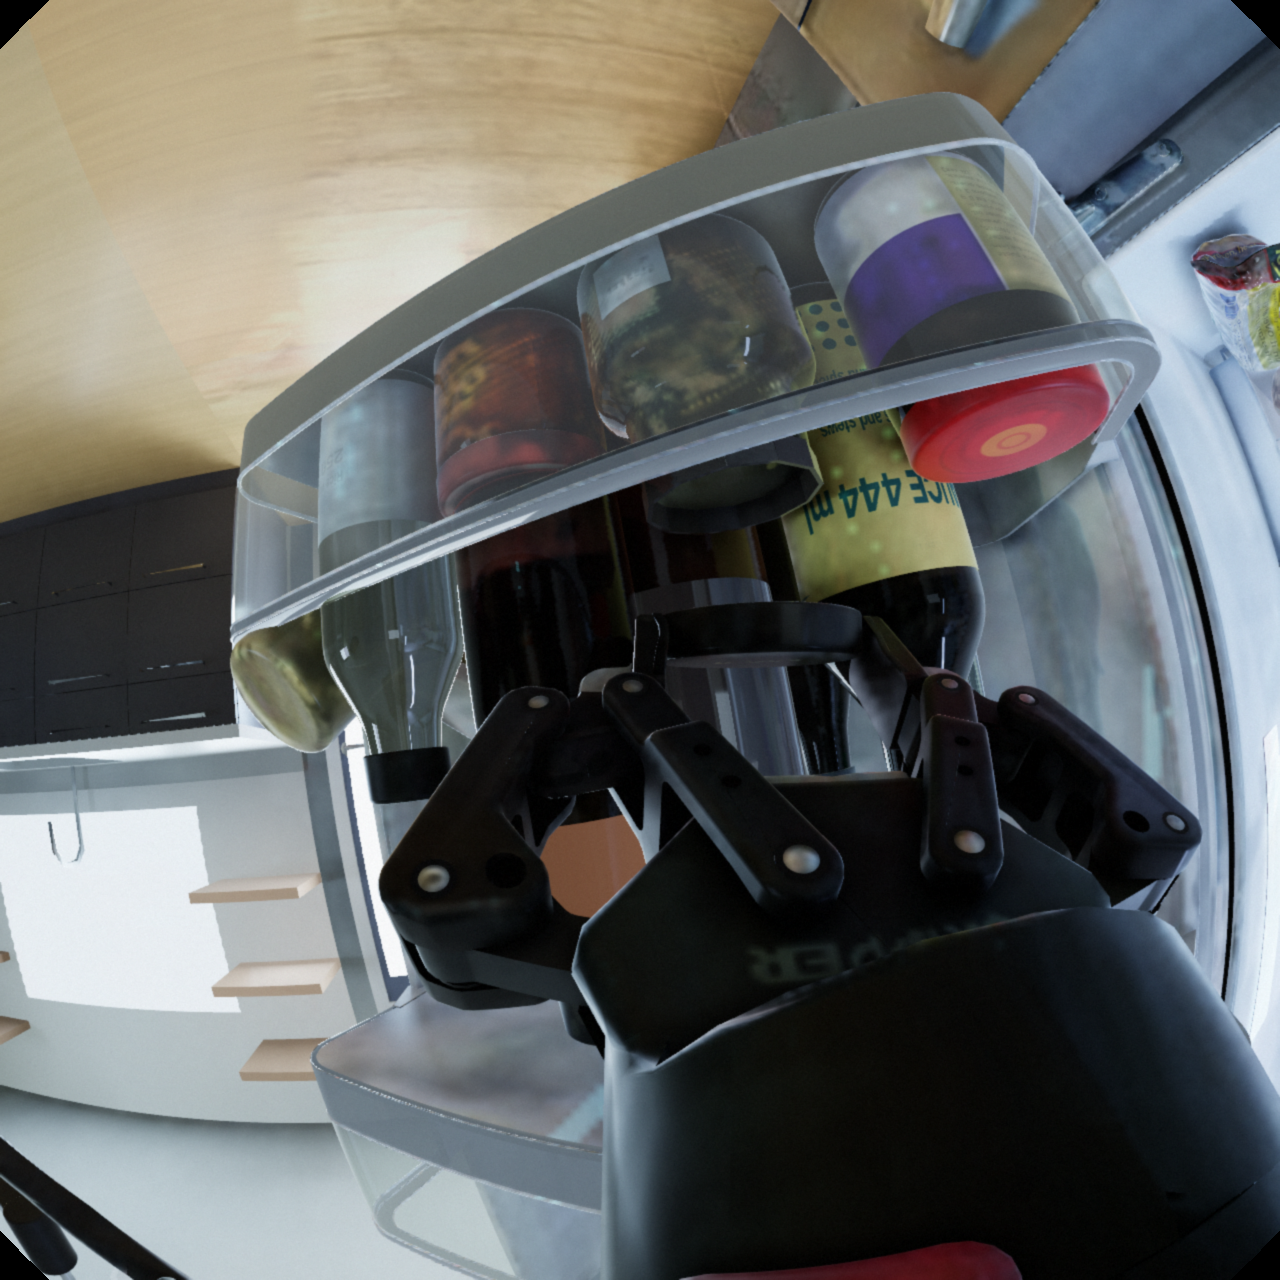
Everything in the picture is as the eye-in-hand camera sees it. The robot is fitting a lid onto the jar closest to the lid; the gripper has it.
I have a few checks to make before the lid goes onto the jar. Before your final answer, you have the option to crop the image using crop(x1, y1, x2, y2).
crop(570, 360, 930, 720)
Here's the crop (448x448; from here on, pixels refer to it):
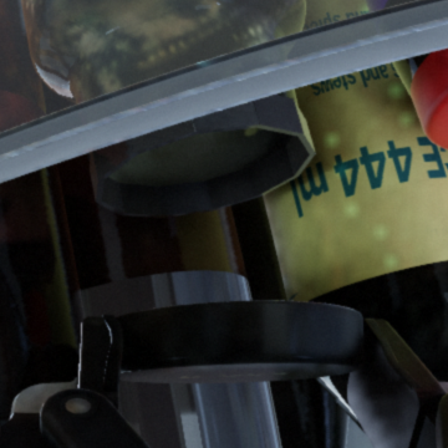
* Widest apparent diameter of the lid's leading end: 257 px
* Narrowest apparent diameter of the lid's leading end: 38 px
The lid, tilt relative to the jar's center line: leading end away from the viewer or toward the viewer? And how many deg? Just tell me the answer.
1° toward
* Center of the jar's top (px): (205, 177)
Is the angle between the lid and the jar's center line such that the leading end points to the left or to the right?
Right
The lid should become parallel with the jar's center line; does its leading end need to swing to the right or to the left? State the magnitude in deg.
9° left
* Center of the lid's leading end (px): (233, 322)
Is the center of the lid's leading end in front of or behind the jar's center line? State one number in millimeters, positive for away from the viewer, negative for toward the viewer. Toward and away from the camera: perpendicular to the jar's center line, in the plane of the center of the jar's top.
5.4
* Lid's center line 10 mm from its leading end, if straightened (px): (242, 365)
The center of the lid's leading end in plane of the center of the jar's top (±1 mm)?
No
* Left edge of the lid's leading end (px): (107, 327)
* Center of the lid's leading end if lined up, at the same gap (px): (235, 318)
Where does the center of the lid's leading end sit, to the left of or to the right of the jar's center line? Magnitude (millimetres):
0.4 mm left
